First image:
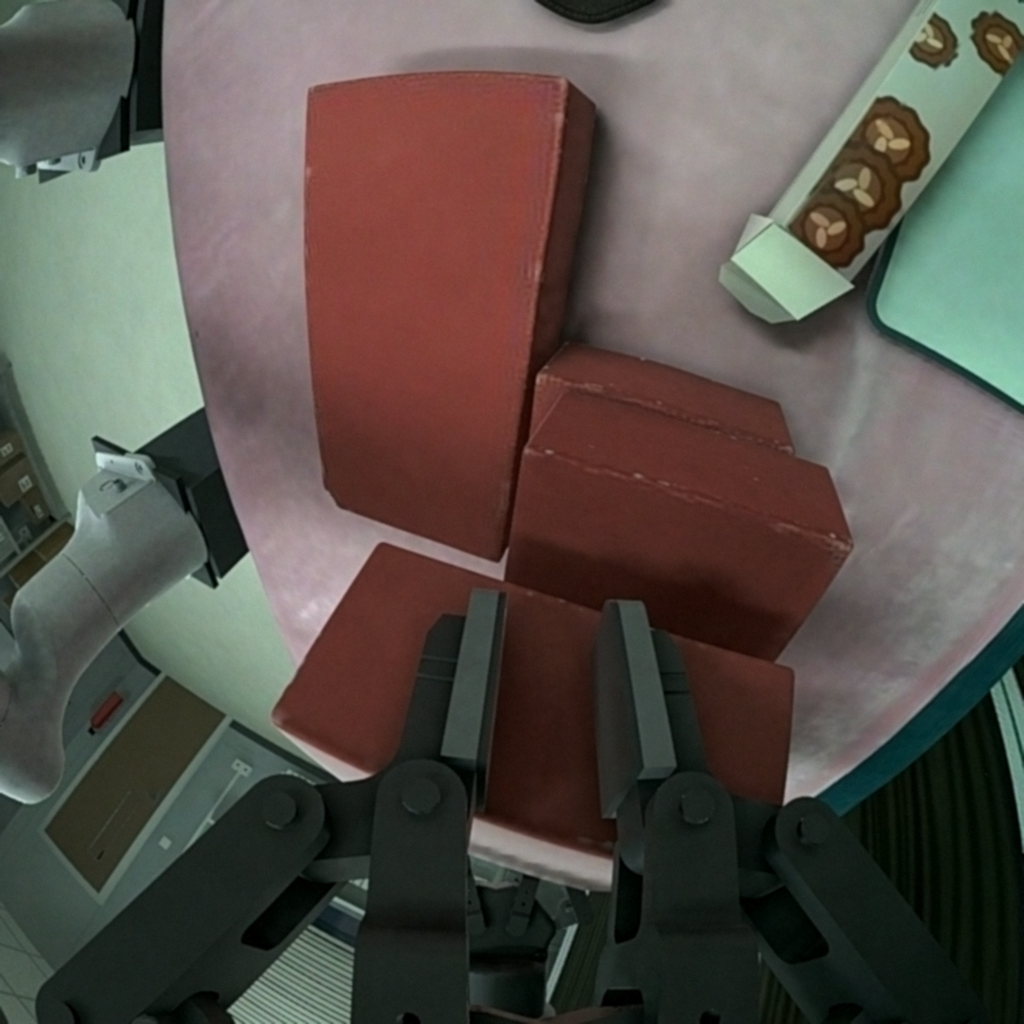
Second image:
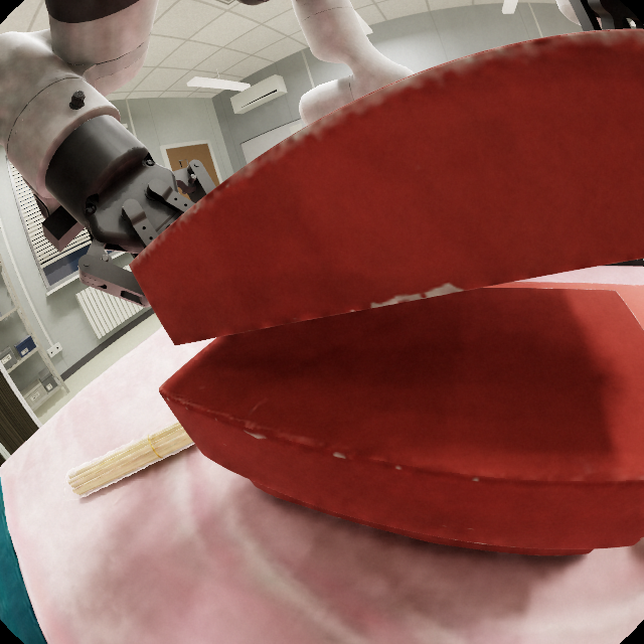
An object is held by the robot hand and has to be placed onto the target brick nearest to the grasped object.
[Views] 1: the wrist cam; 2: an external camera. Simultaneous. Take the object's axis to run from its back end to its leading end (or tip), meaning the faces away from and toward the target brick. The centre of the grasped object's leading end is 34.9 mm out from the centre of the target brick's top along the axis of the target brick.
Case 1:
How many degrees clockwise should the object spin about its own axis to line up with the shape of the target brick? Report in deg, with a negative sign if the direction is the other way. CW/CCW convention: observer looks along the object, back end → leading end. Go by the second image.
0

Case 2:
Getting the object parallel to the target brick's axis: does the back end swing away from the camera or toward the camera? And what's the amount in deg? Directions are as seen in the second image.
Toward, 3 deg

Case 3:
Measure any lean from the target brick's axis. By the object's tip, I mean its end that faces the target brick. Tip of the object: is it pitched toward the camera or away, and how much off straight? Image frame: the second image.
Toward, 3°

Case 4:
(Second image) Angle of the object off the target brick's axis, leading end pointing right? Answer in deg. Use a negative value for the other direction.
+10

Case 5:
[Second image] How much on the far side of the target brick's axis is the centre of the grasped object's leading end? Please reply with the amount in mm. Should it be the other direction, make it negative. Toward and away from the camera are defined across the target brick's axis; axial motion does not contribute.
+20
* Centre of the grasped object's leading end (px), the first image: x=545, y=744
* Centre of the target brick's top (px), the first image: x=608, y=696
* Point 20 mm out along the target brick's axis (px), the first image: x=598, y=730
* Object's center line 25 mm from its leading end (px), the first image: x=527, y=795
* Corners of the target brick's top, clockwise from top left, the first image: x=510, y=443, x=858, y=546, x=649, y=808, x=478, y=754
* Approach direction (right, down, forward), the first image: [0.33, -0.56, 0.76]
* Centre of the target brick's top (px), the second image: x=399, y=343
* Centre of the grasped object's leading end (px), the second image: x=400, y=251
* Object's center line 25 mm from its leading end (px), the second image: x=379, y=199
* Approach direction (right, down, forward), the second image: [0.26, 0.86, 0.44]
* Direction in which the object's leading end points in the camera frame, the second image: [0.41, 0.84, 0.35]
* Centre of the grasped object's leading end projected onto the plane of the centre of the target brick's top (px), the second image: x=410, y=319
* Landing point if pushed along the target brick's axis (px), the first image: x=566, y=683

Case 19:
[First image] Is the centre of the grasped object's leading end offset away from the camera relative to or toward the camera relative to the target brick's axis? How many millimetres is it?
Toward, 1 mm
